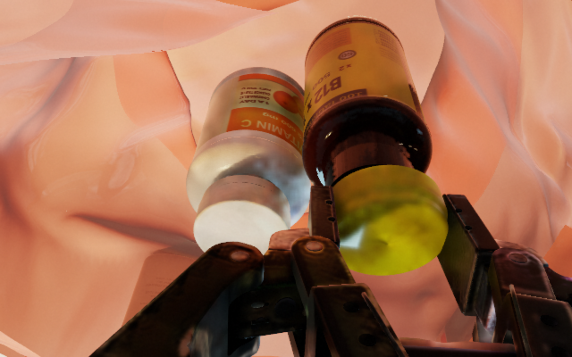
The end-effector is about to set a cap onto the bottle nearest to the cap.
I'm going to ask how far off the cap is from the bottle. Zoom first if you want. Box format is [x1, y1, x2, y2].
[260, 70, 490, 300]
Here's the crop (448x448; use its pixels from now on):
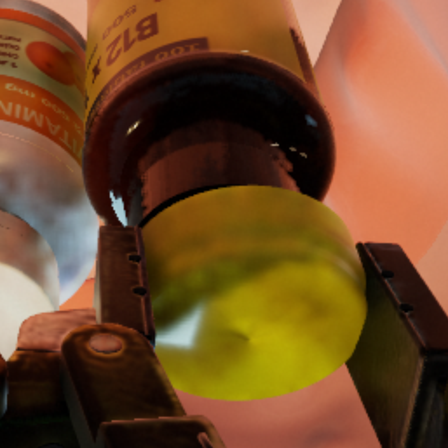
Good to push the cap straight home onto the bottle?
No. Swing the cap's rear end 4° nearer to the camera, pivoting on its leading end. Shift the cap 2.8 mm to the left. Then push it straight on.
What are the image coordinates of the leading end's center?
x=238, y=270
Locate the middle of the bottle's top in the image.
x=219, y=256
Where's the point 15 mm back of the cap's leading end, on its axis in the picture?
x=248, y=337
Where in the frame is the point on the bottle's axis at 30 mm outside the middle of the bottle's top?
x=237, y=387
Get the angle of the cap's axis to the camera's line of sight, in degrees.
48°
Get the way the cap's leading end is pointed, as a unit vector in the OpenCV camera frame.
[0.03, -0.69, 0.72]
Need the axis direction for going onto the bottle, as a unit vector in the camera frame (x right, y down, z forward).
[0.04, -0.64, 0.77]
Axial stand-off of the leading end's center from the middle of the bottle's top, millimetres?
3.2 mm
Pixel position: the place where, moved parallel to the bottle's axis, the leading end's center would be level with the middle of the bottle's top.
x=236, y=257
